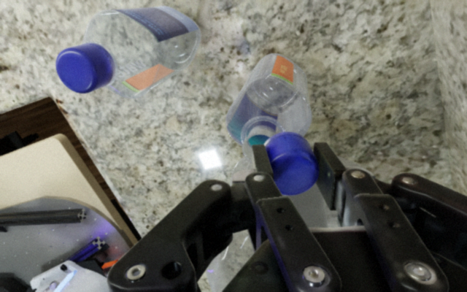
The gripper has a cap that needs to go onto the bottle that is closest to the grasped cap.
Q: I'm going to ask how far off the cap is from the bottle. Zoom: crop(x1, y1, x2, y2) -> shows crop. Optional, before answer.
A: crop(200, 70, 350, 220)
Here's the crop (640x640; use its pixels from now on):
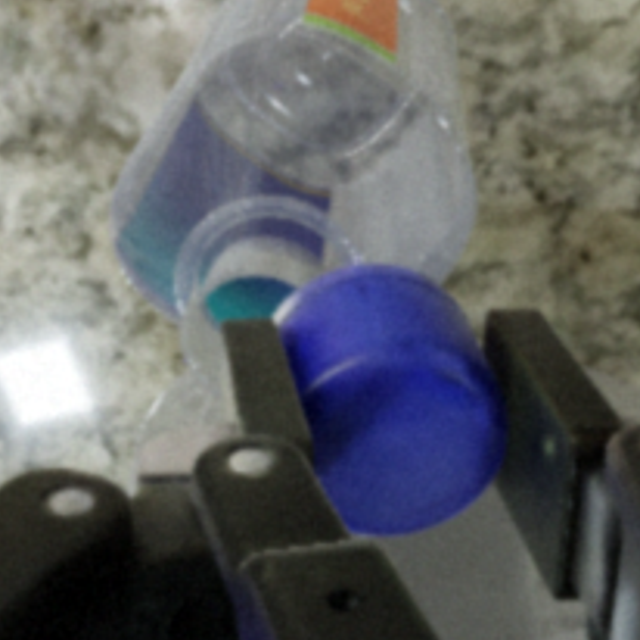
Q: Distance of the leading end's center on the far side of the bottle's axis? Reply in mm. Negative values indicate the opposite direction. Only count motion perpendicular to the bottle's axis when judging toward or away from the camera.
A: -7
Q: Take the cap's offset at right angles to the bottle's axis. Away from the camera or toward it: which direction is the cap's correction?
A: Away from the camera.
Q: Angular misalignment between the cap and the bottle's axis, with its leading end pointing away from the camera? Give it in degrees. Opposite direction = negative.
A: 0
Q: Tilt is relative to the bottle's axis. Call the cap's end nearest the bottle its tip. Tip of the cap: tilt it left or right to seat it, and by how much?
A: Right by 12°
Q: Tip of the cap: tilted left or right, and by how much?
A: Left by 12°
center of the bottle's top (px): [258, 339]
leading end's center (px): [364, 360]
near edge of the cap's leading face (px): [381, 262]
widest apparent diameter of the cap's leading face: 218 px
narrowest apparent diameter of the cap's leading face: 185 px
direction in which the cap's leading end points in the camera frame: [-0.02, -0.47, 0.88]
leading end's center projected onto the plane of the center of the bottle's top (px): [367, 315]
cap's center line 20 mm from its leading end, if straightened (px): [359, 434]
